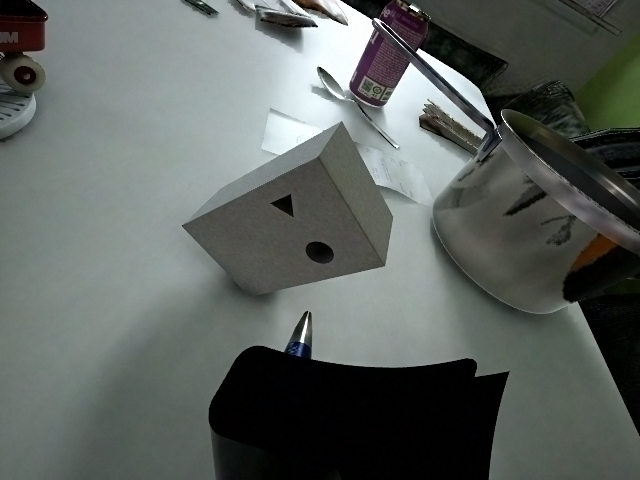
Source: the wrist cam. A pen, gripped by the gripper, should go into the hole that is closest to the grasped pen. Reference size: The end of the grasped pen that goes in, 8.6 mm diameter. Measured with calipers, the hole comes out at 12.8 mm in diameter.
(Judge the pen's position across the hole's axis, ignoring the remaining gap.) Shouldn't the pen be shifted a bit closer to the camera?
No
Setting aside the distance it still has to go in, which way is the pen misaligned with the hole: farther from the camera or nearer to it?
Nearer
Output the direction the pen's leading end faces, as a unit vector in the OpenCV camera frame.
[0.15, -0.54, 0.82]
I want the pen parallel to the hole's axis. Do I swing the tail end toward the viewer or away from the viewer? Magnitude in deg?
9° away
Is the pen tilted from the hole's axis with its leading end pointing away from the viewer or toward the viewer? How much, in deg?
9° away
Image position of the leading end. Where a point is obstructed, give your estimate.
[307, 313]
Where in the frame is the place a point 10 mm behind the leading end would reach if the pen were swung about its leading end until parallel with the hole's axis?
[298, 339]
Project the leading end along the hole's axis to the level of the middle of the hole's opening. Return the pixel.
[333, 246]
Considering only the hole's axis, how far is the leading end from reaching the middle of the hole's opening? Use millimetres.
34.3 mm
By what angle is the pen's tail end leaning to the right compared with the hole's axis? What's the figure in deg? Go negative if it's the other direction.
5
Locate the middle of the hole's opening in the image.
[319, 252]
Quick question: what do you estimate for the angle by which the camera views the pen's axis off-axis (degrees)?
49
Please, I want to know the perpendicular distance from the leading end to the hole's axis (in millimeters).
7.8
